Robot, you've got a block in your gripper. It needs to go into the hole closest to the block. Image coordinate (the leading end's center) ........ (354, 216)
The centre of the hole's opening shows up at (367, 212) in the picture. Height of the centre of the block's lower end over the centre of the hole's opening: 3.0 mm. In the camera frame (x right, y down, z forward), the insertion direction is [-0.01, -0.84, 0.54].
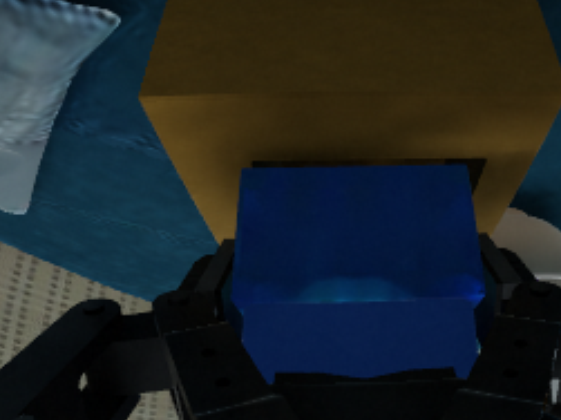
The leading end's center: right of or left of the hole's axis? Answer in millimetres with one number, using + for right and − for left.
-4
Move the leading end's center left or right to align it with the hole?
right
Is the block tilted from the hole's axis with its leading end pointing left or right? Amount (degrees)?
left, 1 degree
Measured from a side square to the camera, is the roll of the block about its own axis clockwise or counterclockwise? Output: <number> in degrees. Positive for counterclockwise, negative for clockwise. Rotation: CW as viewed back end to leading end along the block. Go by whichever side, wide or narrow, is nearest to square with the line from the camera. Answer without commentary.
-1
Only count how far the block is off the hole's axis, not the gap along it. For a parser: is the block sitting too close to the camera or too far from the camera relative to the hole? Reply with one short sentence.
It is too close to the camera.
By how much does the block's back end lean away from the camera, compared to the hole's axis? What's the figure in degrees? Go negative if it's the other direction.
0
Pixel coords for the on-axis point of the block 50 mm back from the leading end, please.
(358, 372)
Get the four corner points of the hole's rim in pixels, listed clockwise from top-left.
(249, 160), (488, 157), (450, 248), (279, 250)
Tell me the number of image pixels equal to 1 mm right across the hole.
3.0
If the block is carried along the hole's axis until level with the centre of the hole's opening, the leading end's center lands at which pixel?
(353, 208)
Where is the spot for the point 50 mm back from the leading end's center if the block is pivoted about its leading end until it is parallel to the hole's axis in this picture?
(356, 372)
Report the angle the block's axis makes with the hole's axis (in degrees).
1 degree
